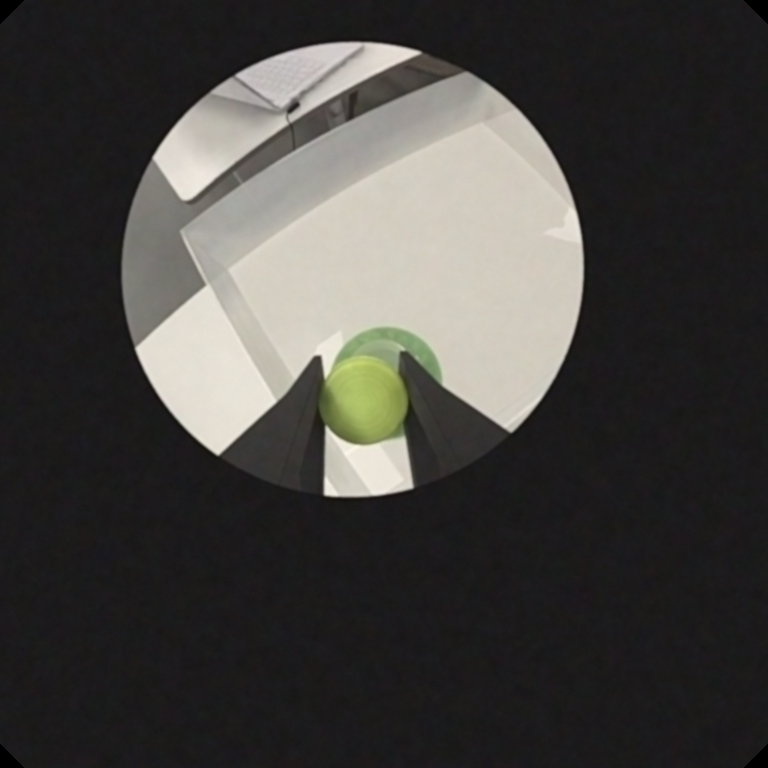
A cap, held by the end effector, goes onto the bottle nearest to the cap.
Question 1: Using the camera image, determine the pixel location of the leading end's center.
(363, 398)

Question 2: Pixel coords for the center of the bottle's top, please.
(379, 369)

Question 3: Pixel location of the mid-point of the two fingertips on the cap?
(361, 365)

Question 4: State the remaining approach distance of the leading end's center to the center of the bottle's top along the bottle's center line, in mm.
Hard to tell when looking along the axis: roughly 12 to 28 mm. A side view would settle it.

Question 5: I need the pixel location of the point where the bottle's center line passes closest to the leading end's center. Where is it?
(374, 361)

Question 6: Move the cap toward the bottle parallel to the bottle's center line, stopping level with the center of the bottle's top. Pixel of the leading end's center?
(369, 402)

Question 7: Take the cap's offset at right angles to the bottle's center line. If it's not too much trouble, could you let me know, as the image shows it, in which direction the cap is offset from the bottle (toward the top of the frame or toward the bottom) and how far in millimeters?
Toward the bottom of the frame, 13.5 mm

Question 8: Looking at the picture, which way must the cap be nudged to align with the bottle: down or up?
Up

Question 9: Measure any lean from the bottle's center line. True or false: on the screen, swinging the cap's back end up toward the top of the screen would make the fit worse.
False

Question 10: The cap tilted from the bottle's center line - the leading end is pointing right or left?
left

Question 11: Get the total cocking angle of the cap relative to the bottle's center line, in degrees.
13 deg
